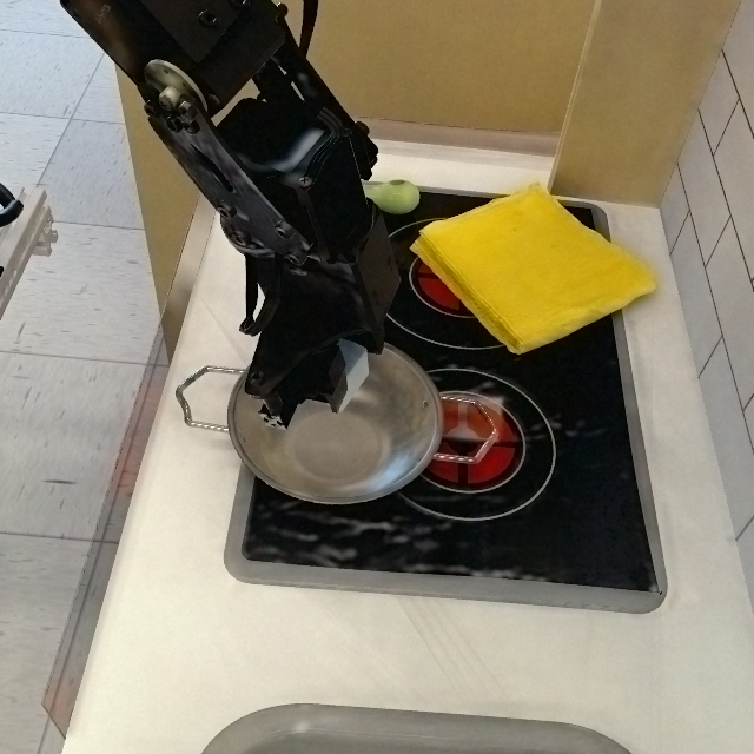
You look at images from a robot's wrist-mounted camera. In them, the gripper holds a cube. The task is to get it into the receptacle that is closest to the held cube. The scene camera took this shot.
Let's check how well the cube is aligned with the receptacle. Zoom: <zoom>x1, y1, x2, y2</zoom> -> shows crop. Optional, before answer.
<zoom>130, 170, 520, 560</zoom>
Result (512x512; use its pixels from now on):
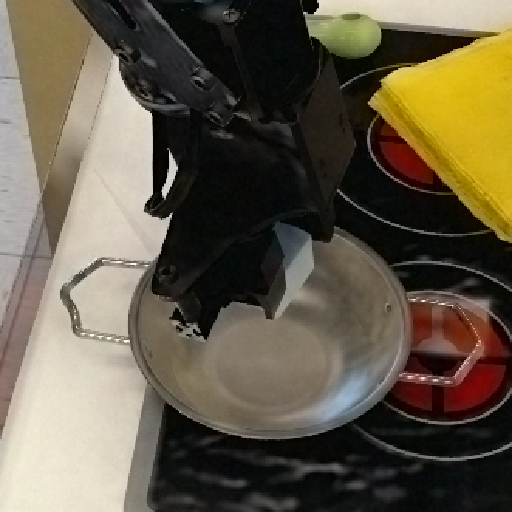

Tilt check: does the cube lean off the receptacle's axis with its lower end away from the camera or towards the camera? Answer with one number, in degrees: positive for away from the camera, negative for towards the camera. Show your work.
If it were straight, the cube would be seen about 40° from end-on
It's seen about 29° from end-on
Its upper end leans 40 - 29 = 11° towards the camera, so its lower end points away from the camera
=> +11

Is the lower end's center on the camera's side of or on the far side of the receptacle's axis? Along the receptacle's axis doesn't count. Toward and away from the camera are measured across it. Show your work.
Lower end at (266, 277), receptacle at (271, 316)
Gap along the axis ≈ 4.8 mm
Pushed straight in, it lands at (266, 285)
Its miss has a component of 30.0 px away from the camera
Scale that way ≈ 2.23 px/mm
Offset = 30.0 / 2.23 = 13.5 mm
=> far side
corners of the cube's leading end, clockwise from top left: (255, 236), (315, 267), (278, 320), (217, 287)
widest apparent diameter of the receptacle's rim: 264 px
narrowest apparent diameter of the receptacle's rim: 210 px
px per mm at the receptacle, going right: 2.9
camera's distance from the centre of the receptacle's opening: 39.6 cm
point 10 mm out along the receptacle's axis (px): (272, 298)
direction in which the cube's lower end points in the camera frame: [0.01, 0.49, 0.87]
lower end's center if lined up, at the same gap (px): (272, 307)
